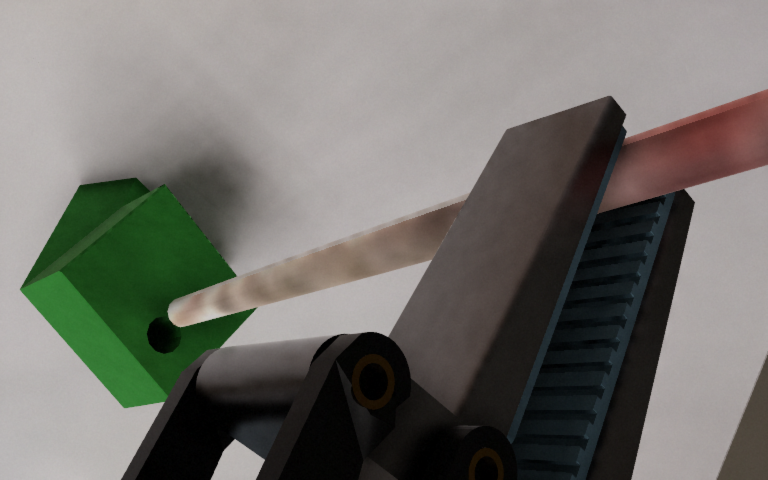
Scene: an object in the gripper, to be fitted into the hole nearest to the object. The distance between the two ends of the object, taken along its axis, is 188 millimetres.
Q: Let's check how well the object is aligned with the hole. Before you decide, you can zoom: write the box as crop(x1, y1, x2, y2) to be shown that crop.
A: crop(120, 240, 240, 360)
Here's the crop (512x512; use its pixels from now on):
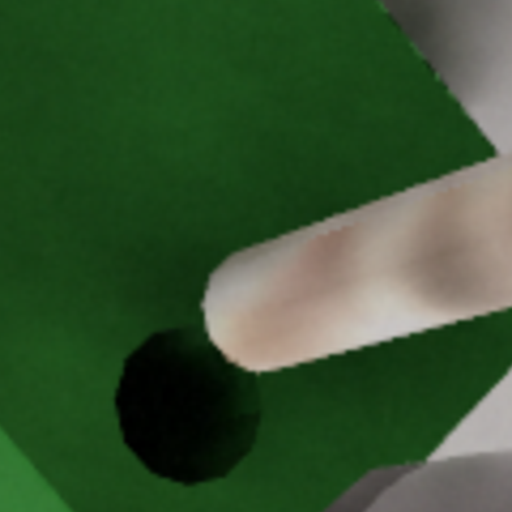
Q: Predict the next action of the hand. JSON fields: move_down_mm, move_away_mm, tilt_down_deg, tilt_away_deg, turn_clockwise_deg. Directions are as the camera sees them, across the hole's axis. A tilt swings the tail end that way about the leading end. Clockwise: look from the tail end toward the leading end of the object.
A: {"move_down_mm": 4.9, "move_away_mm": -3.9, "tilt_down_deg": 0, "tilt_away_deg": -1, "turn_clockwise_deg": 0}
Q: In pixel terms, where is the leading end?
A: (258, 310)
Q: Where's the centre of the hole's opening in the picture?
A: (189, 404)
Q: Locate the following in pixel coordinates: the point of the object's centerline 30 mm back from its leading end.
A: (499, 234)
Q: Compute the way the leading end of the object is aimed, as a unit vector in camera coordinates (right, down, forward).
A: [-0.67, 0.22, 0.71]
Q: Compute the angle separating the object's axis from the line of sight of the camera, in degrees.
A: 31°
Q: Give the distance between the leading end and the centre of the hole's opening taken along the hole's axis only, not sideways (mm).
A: 5.8 mm
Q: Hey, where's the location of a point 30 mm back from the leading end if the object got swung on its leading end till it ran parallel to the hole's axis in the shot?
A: (492, 238)
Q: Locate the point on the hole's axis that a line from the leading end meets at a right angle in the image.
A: (229, 393)
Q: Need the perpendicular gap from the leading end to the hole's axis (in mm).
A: 6.3 mm
